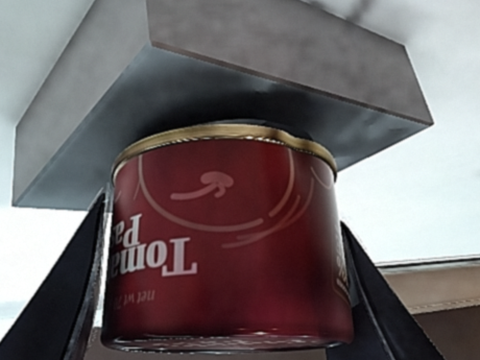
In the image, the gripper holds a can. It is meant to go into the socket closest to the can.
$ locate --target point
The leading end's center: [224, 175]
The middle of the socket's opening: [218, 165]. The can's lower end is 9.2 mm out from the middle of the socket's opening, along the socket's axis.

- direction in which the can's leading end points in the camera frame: [-0.01, -0.88, 0.47]
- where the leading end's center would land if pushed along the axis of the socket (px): [218, 141]
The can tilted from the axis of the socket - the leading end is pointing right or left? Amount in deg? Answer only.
7 degrees right
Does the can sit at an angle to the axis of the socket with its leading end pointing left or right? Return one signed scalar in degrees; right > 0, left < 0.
7
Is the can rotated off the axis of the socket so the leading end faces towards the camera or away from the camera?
away
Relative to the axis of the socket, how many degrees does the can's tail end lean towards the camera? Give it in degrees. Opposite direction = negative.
2
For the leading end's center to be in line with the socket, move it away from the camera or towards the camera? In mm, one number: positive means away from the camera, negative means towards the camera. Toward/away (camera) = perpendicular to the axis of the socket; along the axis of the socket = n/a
16.0
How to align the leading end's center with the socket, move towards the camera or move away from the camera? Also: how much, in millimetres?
16.0 mm away
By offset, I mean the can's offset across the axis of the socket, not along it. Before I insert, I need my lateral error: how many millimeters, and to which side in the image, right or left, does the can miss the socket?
1.0 mm, right
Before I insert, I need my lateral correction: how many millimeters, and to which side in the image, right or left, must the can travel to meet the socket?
1.0 mm, left
